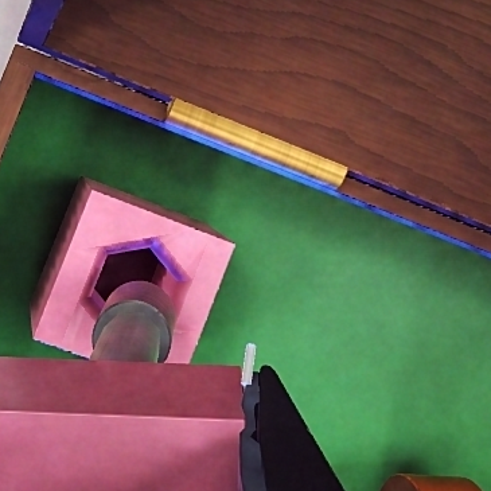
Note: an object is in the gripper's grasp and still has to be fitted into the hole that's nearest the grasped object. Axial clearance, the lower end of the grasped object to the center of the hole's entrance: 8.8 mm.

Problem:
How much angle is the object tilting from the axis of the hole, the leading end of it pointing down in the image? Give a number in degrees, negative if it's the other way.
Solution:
-0.8
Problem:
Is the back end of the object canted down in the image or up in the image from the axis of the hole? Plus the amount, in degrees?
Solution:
down, 0.8°
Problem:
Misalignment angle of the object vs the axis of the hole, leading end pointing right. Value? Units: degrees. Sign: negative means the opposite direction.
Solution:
12.0
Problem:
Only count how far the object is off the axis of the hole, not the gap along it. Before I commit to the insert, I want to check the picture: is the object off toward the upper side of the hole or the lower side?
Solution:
It's off toward the lower side in the picture.
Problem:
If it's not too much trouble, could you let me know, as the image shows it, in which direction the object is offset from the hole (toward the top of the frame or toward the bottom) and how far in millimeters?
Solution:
Toward the bottom of the frame, 2.2 mm
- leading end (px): (139, 316)
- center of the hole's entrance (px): (136, 291)
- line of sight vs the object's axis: 14.3°
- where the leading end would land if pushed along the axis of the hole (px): (132, 304)
